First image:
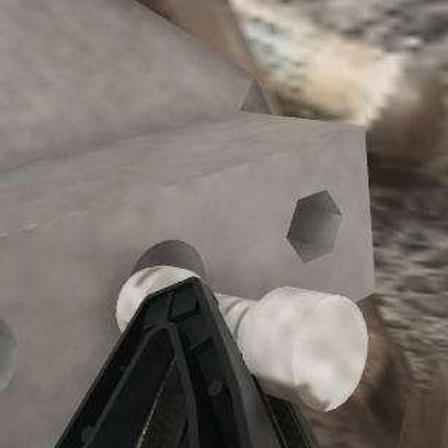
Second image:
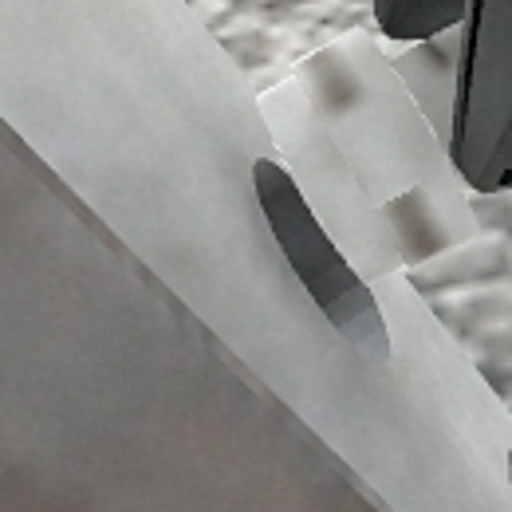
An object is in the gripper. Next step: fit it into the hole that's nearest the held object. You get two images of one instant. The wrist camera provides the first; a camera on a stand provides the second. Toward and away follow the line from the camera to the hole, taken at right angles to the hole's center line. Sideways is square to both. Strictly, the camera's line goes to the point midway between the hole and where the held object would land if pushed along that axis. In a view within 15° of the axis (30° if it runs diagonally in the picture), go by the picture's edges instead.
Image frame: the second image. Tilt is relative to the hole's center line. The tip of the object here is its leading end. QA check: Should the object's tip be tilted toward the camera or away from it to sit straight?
The tip should be tilted 8° away from the camera.
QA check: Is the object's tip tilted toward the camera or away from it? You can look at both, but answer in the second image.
The tip is tilted 8° toward the camera.
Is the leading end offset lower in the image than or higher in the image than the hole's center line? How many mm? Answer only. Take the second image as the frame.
5.2 mm higher
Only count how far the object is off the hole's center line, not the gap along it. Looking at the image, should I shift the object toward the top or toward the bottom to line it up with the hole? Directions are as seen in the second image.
Shift it toward the bottom of the image.
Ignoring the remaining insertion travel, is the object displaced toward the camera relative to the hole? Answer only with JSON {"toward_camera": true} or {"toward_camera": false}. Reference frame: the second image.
{"toward_camera": true}
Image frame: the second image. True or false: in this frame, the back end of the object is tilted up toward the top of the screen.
False
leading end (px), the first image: (148, 306)
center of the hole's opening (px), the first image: (167, 283)
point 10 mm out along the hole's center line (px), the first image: (192, 295)
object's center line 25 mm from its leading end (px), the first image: (224, 325)
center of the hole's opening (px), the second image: (325, 259)
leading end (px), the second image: (306, 194)
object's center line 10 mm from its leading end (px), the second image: (419, 129)
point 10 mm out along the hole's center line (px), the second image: (426, 196)
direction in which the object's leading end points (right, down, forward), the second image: [-0.86, 0.49, 0.11]
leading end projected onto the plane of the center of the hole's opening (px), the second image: (277, 213)
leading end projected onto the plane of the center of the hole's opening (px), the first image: (141, 302)
